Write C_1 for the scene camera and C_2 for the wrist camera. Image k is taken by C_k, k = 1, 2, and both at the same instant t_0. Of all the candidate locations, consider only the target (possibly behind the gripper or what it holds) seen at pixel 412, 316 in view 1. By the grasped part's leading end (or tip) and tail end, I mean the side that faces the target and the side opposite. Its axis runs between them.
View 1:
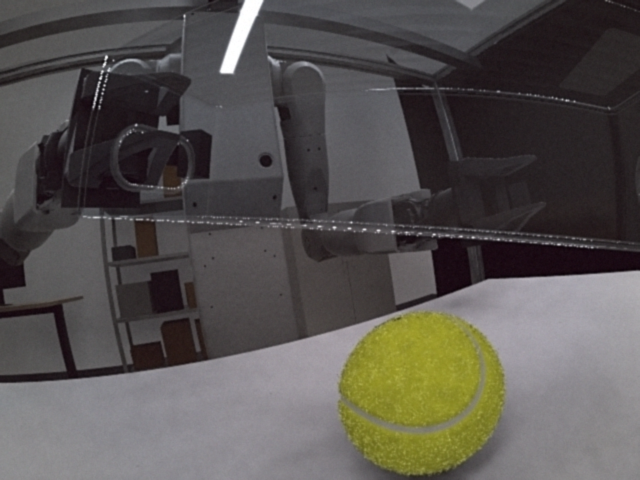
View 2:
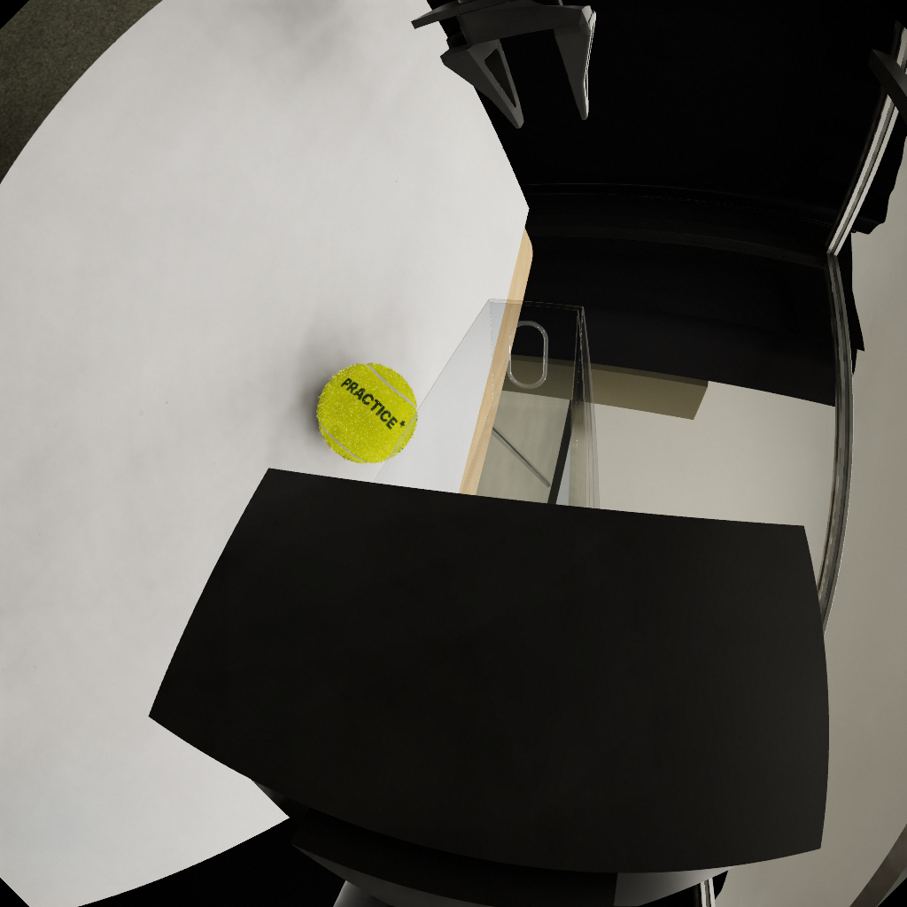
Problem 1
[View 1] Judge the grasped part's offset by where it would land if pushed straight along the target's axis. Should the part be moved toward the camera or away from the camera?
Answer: away from the camera

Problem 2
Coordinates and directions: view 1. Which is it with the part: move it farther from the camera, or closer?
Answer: Move it farther from the camera, 3.3 mm.

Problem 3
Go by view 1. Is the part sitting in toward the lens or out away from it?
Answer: in

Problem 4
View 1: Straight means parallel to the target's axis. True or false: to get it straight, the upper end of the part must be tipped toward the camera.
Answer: False

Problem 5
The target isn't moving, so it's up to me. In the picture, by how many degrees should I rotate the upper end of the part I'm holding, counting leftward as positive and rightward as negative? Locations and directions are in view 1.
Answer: 13°
